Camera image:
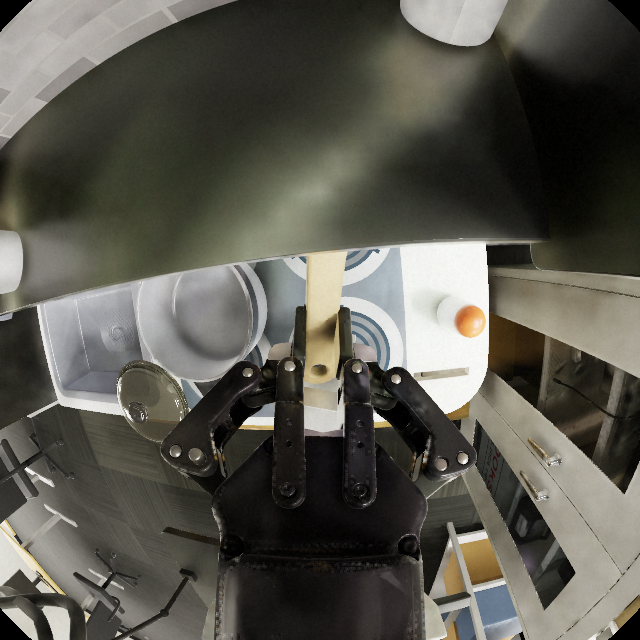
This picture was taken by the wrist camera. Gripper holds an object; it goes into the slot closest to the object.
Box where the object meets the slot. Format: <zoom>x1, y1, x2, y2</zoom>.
<zoom>240, 240, 420, 420</zoom>
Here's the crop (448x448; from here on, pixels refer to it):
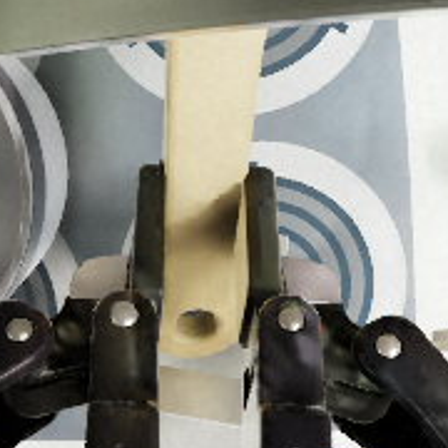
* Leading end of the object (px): [191, 346]
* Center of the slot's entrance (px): [190, 349]
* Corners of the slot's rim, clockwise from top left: [138, 320], [251, 340], [245, 380], [126, 358]
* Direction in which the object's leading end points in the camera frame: [-0.05, 0.78, 0.63]
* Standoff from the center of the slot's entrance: 0 mm
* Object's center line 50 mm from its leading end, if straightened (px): [205, 212]
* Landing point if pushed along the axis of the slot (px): [191, 347]
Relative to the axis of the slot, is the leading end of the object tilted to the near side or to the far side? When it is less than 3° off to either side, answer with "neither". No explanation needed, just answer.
neither
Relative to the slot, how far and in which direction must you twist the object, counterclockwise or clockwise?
Twist it 16.3° clockwise.
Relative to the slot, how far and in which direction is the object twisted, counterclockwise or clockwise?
It's twisted 16.3° counterclockwise.
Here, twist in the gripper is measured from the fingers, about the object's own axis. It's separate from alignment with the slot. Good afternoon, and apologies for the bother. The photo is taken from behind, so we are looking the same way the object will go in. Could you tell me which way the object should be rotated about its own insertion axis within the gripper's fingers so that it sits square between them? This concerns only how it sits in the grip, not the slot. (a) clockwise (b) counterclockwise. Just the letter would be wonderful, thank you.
a
